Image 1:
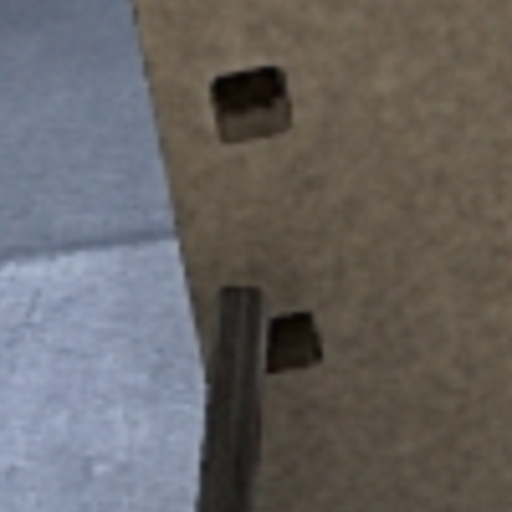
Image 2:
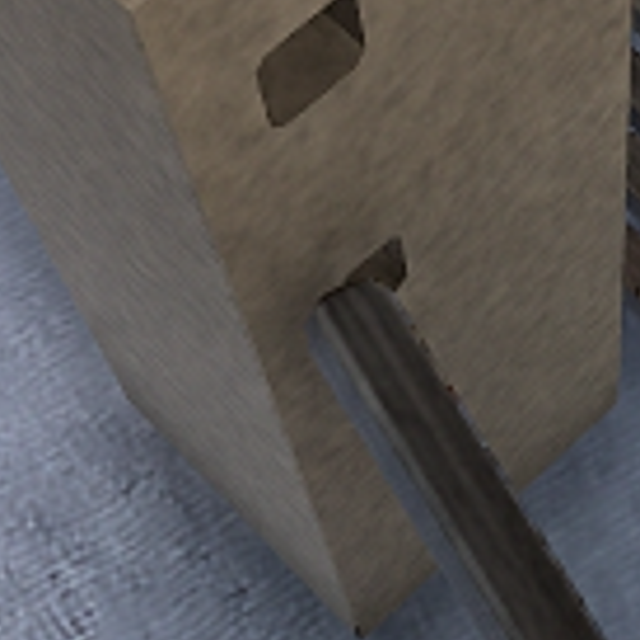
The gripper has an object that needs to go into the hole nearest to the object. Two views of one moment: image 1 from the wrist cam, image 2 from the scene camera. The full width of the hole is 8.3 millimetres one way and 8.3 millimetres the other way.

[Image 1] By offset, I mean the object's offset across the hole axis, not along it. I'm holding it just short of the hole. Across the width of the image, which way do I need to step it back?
To the right.
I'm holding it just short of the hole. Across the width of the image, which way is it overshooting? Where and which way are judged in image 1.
To the left.
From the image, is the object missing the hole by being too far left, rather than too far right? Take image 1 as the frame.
Yes
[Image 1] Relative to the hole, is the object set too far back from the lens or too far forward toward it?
Too far forward toward the lens, 10.0 mm.
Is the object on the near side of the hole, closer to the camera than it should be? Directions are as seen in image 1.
Yes
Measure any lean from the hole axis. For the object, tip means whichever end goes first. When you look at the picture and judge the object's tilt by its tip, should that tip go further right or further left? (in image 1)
The tip should go further left.
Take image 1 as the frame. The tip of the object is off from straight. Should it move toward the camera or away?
away
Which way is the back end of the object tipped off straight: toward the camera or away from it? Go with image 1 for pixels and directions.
The back end is tipped away from the camera.
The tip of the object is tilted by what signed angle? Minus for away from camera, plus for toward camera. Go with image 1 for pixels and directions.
+11°
